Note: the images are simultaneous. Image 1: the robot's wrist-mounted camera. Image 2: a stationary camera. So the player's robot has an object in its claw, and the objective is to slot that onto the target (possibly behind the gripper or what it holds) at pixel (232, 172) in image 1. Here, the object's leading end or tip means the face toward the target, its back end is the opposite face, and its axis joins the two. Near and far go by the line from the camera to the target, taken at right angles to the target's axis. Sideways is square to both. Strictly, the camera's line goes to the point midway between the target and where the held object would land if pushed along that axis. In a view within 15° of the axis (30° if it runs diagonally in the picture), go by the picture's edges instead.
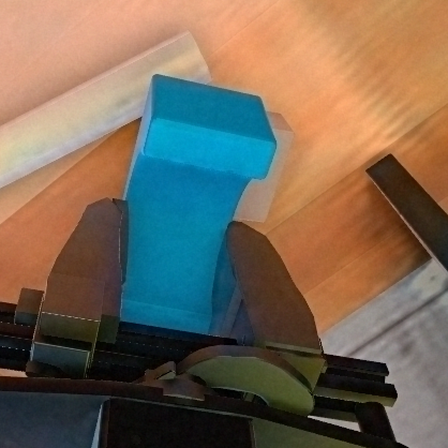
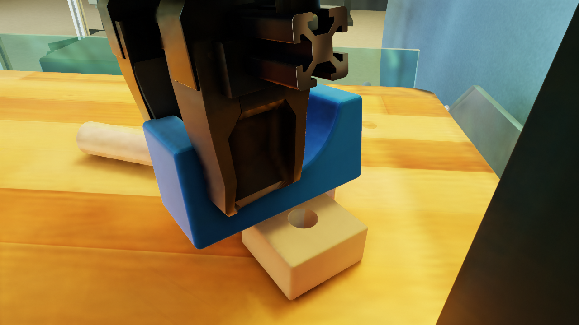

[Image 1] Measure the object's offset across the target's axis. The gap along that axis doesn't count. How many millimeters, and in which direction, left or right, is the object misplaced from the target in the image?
15 mm, left

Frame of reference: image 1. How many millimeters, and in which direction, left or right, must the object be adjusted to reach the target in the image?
15 mm, right

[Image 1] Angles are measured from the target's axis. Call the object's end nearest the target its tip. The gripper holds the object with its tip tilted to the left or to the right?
The tip is tilted to the right.

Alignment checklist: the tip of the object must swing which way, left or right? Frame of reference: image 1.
left
